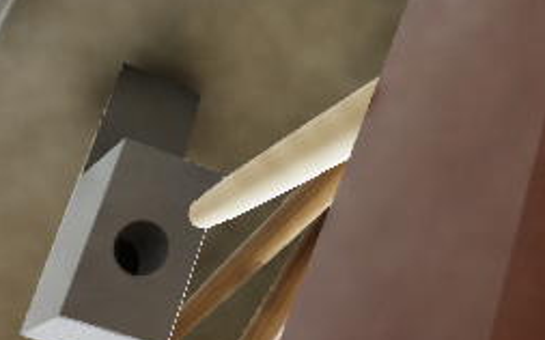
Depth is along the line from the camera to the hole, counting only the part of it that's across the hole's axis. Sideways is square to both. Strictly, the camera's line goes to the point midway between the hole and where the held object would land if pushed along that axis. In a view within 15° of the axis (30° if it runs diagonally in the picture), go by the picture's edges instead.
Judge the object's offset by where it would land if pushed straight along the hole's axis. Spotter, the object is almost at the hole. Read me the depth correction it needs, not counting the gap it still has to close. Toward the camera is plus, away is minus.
+3.2 mm
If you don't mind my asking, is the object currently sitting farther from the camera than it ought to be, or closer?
farther
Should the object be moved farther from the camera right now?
No
